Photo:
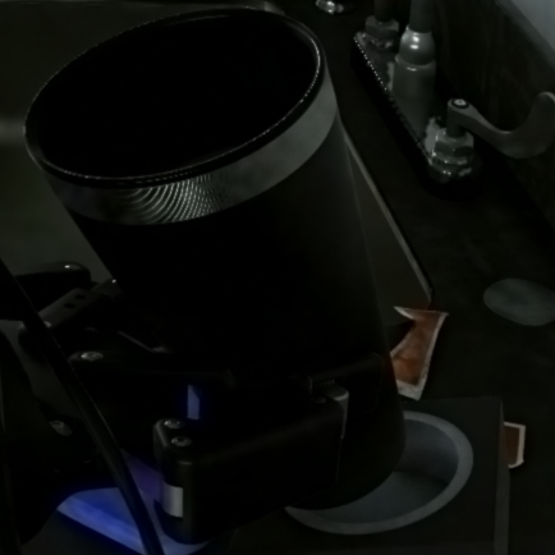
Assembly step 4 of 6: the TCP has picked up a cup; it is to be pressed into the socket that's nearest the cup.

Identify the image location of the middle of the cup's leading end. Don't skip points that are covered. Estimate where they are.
(330, 447)
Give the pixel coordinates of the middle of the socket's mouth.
(375, 467)
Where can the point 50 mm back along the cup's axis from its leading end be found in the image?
(295, 368)
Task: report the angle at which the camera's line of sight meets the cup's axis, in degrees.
42 degrees
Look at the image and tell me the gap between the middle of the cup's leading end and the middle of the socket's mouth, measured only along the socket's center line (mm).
12 mm
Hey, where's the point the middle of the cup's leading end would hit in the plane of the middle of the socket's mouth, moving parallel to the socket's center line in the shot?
(335, 469)
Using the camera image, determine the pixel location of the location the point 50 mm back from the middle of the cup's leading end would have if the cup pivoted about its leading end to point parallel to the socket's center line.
(302, 347)
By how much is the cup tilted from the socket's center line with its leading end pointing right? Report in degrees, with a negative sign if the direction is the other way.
5
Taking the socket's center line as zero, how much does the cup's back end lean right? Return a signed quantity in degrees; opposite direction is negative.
-5
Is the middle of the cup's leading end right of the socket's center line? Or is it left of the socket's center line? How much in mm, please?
left, 17 mm
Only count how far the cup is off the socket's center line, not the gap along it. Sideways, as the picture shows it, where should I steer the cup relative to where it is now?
Further right
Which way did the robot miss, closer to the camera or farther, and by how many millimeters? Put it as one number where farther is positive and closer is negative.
+6 mm
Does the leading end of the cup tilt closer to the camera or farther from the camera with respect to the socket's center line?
farther
